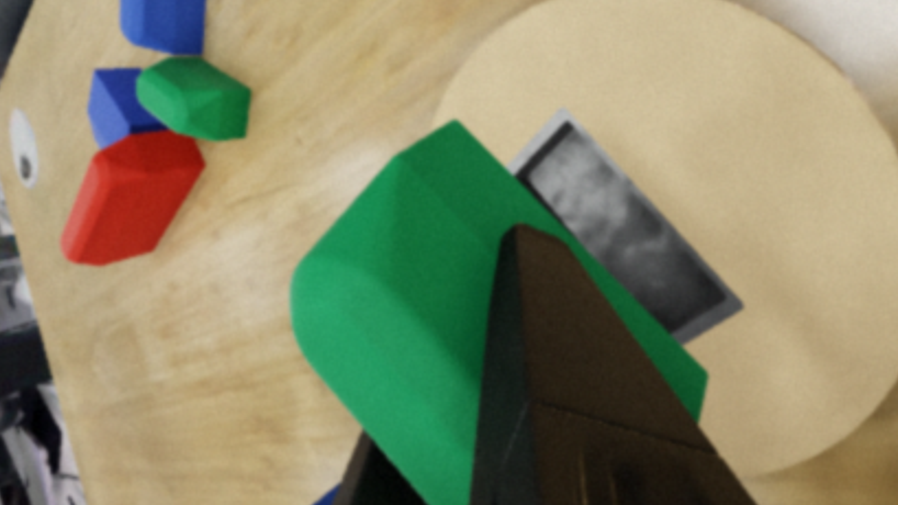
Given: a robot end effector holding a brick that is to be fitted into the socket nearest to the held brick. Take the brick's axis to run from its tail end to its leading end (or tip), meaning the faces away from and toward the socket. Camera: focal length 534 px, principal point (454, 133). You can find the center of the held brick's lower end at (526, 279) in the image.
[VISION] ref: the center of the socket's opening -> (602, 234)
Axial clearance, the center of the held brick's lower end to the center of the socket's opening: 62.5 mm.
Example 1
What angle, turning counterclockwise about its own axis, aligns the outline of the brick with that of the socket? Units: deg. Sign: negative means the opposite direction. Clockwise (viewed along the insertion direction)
2
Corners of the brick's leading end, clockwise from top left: (454, 115), (712, 376), (591, 428), (384, 205)

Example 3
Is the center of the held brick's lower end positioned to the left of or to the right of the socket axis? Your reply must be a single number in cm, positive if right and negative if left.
0.94

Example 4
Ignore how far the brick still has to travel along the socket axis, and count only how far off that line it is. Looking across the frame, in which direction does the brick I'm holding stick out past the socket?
To the right.

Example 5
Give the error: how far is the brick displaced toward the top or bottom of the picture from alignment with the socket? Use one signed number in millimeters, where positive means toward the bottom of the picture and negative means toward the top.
-10.4 mm

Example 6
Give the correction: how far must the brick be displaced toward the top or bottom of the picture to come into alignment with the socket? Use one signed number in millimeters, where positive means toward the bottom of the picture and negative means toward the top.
+10.4 mm
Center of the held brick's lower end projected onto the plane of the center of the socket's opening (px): (635, 207)
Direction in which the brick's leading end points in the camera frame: [0.52, -0.35, 0.78]
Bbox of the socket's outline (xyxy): [504, 118, 728, 354]
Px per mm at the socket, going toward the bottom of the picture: 3.2
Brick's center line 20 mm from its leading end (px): (477, 345)
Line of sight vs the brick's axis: 44°
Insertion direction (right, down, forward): [0.61, -0.12, 0.78]

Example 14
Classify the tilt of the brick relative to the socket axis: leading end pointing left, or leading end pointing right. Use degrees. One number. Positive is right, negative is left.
-5

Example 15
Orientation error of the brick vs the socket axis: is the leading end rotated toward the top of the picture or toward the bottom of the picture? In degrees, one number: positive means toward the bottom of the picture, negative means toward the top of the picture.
-13

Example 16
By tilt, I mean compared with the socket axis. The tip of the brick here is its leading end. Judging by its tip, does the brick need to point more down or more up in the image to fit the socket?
down
